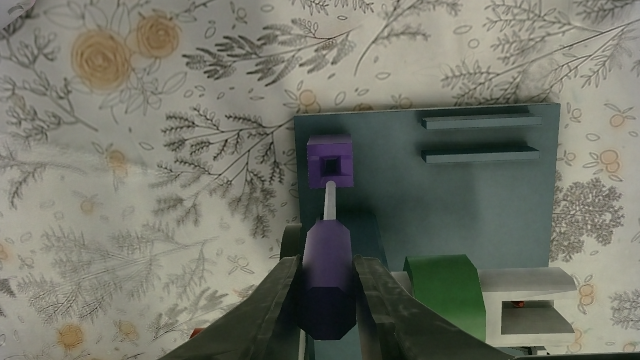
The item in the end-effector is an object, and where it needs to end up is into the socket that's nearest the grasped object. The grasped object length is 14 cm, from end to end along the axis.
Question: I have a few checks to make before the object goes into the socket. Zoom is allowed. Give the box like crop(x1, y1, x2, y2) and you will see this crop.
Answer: crop(280, 120, 380, 220)
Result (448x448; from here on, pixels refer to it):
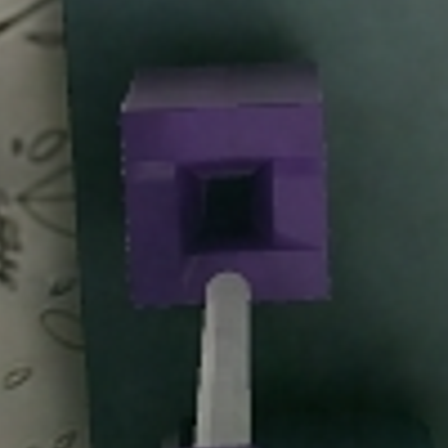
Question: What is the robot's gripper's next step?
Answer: Move the object 8.0 mm toward the top of the picture. Then guide it straight in.
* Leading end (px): [228, 288]
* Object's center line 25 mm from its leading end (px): [226, 342]
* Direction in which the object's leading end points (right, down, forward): [0.03, -0.24, 0.97]
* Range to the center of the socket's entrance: 26.8 cm
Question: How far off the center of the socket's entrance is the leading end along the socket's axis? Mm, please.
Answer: Unclear when looking along the axis: probably 5 to 33 mm. A side view would help.
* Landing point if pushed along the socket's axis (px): [229, 266]
